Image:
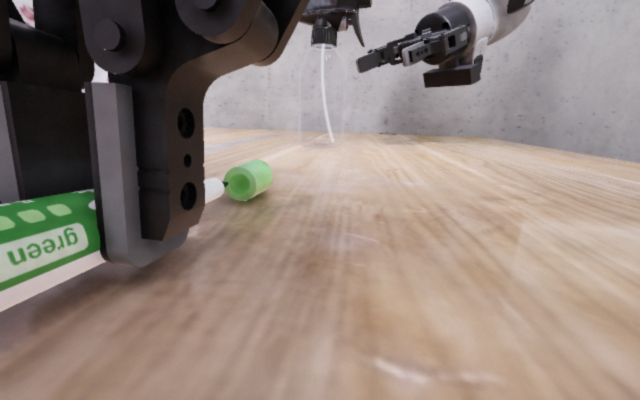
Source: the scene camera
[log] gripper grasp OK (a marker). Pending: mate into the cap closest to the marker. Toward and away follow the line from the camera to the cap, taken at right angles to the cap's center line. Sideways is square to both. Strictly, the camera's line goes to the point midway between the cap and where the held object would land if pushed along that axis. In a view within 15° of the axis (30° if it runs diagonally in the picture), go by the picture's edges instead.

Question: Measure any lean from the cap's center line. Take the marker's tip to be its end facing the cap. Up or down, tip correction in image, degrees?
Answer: Up 2.8°
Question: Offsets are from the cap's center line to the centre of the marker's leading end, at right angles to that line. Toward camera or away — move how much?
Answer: 1.2 mm toward the camera.
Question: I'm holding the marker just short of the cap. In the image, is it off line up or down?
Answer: up
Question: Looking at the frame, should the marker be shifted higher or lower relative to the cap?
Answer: Lower
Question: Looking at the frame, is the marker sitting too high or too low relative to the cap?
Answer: Too high
